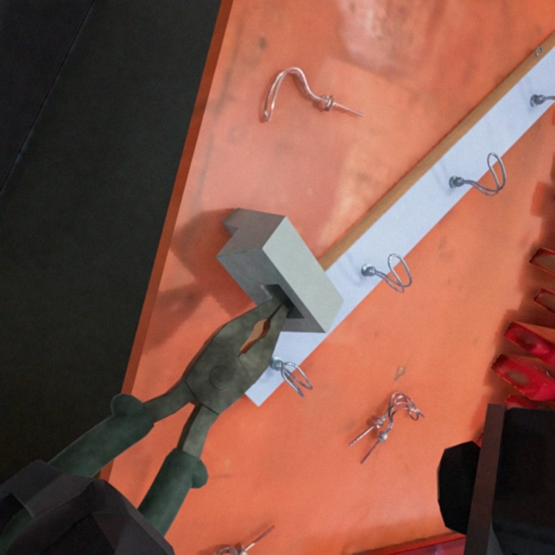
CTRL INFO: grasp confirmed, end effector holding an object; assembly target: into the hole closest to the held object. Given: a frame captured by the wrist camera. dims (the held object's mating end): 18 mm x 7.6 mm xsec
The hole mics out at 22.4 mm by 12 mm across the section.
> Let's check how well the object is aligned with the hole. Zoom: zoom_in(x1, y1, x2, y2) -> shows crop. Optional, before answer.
zoom_in(170, 260, 380, 470)
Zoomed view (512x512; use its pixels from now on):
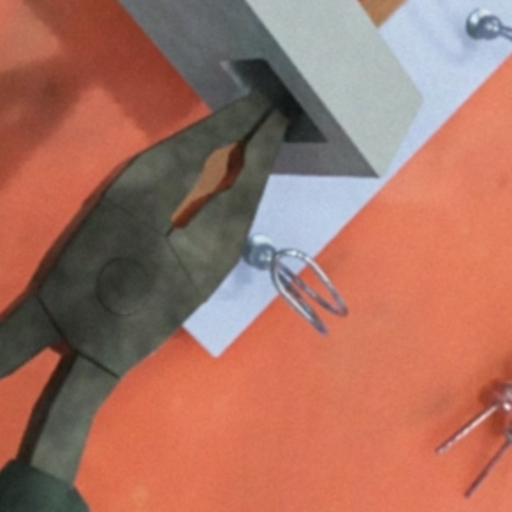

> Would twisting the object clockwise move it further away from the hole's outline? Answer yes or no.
No

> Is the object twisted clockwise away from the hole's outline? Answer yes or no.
No

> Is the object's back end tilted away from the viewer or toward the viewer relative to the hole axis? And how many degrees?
Toward, 1°

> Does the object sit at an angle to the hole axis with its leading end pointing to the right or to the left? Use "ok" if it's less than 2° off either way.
Right

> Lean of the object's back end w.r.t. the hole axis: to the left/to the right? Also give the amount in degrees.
Left, 8°

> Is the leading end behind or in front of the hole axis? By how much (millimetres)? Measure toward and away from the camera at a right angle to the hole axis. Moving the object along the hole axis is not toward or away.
0 mm

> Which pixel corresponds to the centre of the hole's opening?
(274, 102)

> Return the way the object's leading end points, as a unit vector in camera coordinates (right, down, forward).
[0.57, -0.62, 0.54]

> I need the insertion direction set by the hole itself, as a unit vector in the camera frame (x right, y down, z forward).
[0.47, -0.70, 0.53]

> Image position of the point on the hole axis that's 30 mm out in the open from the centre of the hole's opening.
(191, 235)

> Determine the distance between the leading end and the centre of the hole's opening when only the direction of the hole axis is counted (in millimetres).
1 mm

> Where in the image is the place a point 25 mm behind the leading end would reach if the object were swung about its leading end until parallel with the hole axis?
(199, 216)

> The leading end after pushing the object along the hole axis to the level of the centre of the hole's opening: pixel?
(272, 101)

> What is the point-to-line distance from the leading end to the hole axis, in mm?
0 mm
